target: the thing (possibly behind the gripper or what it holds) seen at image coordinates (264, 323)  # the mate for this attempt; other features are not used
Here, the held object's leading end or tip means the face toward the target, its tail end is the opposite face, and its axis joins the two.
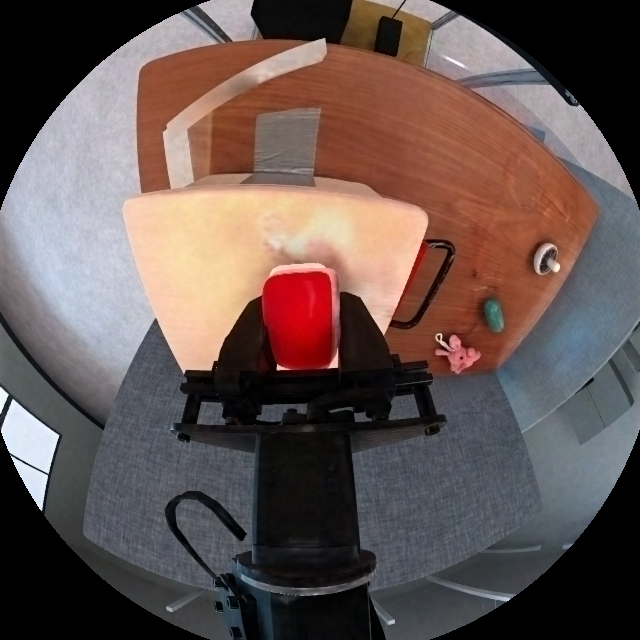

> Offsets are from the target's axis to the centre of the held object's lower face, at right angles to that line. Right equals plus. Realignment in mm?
-20 mm
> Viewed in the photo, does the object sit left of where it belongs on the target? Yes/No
No
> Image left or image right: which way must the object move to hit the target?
Image left
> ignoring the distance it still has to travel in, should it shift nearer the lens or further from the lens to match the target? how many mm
further from the lens, 23 mm
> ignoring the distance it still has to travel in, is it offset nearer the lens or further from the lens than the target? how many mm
nearer the lens, 23 mm
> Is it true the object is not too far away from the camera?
Yes
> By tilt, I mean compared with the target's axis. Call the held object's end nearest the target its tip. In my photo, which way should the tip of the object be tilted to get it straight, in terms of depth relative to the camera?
Toward the camera
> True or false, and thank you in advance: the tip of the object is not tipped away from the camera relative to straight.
False
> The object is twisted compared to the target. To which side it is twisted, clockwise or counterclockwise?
Counterclockwise
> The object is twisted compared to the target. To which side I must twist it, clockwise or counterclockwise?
Clockwise
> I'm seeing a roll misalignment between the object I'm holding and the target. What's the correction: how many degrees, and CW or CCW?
9° CW
